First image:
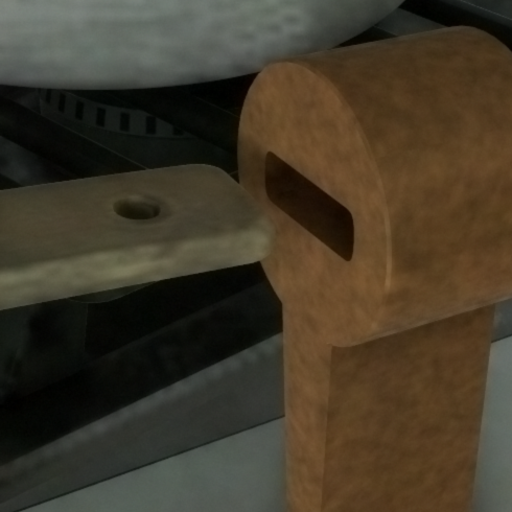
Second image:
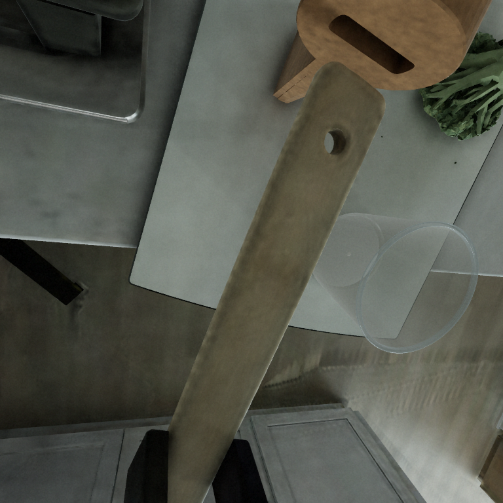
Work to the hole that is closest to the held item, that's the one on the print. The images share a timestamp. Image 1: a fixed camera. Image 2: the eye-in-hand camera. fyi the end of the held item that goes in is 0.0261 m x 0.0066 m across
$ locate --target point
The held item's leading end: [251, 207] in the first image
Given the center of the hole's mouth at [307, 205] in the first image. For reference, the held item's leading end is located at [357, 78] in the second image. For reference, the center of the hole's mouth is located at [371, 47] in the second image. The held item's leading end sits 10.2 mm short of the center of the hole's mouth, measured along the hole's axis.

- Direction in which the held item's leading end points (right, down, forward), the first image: [0.81, -0.16, 0.56]
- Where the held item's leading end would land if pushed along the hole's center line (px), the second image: [373, 43]
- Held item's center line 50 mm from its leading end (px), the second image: [290, 231]
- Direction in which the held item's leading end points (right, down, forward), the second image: [0.39, -0.91, -0.12]

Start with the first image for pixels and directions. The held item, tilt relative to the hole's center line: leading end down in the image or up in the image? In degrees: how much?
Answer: Down, 4°

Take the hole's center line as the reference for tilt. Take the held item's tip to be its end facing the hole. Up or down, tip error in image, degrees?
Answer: Down 4°

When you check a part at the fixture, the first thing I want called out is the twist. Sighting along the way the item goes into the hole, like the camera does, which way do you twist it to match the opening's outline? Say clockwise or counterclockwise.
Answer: counterclockwise

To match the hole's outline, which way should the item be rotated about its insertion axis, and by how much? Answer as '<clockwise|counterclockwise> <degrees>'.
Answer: counterclockwise 3
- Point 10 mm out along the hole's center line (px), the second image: [357, 80]
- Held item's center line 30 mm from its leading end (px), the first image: [77, 236]

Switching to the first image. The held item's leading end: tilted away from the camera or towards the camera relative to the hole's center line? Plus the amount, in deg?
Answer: 0°
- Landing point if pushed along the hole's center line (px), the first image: [305, 194]
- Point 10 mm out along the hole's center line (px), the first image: [255, 218]
